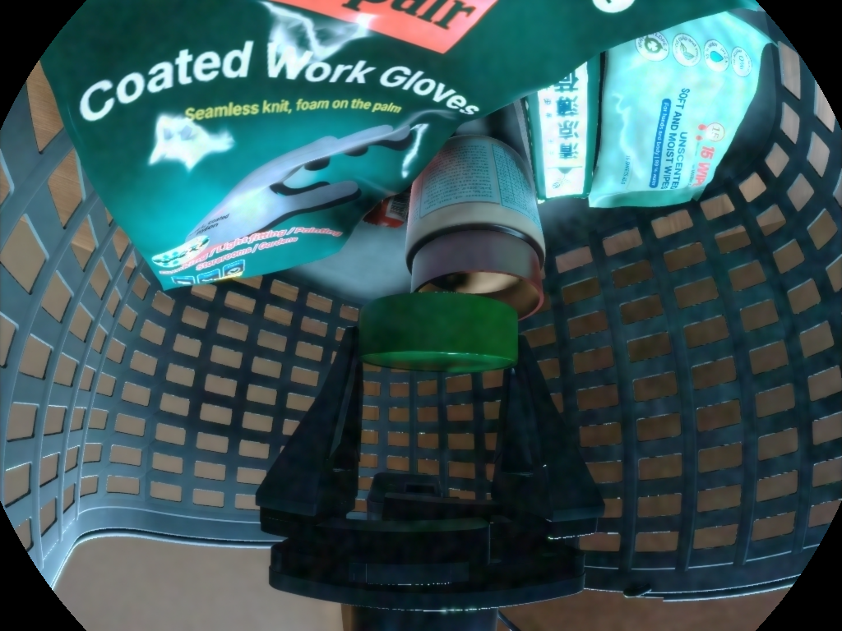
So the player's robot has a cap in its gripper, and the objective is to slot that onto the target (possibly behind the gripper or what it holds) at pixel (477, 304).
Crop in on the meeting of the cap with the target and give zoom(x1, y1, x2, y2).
zoom(270, 140, 680, 550)
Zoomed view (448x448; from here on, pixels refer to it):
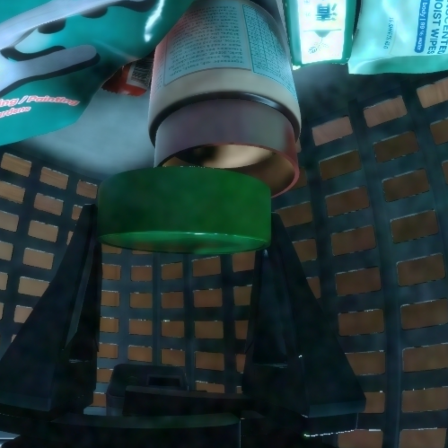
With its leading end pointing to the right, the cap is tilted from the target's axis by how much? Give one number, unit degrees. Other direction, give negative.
+1
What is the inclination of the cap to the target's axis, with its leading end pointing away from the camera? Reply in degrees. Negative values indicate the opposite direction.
-7
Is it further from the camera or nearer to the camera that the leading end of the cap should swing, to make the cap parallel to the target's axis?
further
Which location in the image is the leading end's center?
[184, 194]
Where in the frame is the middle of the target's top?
[226, 180]
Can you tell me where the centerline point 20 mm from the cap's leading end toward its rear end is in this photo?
[183, 245]
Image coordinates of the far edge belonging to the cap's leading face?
[188, 212]
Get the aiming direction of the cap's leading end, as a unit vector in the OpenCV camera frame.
[0.04, -0.96, 0.27]
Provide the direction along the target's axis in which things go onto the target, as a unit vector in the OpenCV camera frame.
[0.05, -0.92, 0.39]
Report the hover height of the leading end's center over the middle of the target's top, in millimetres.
7 mm
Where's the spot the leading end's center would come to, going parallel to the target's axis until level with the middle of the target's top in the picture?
[185, 179]
